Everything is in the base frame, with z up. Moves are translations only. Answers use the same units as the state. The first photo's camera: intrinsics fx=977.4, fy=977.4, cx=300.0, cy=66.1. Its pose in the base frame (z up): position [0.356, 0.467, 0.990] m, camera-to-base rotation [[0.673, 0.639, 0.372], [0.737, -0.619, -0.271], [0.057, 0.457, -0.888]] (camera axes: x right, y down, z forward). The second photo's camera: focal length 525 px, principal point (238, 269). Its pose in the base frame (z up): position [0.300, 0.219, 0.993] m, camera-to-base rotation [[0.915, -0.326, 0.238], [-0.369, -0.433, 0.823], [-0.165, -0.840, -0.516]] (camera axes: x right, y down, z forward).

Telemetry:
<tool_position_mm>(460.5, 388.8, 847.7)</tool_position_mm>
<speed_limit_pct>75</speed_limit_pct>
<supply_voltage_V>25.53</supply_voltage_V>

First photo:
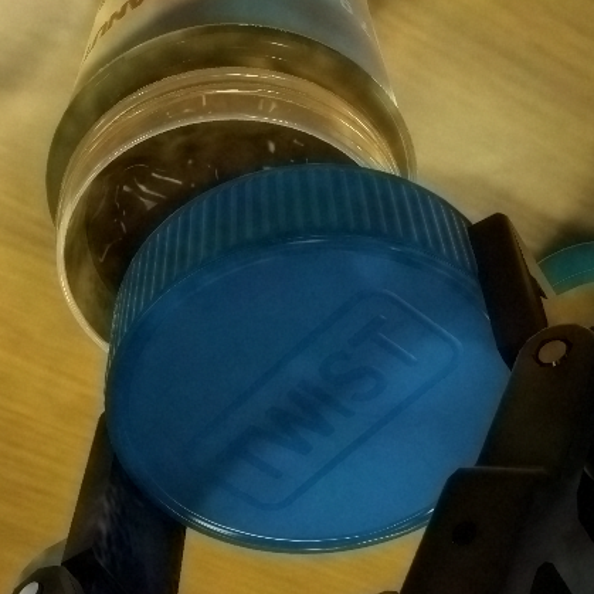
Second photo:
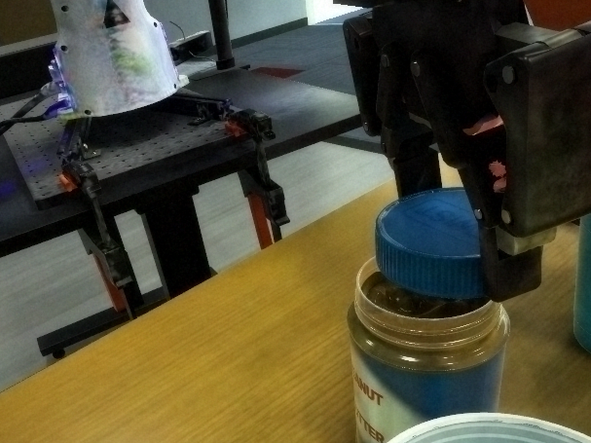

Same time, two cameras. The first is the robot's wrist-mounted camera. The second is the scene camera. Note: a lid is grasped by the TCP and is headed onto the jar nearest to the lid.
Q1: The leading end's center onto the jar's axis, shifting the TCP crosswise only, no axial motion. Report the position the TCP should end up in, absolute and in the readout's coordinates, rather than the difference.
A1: (442.2, 386.4, 847.7)
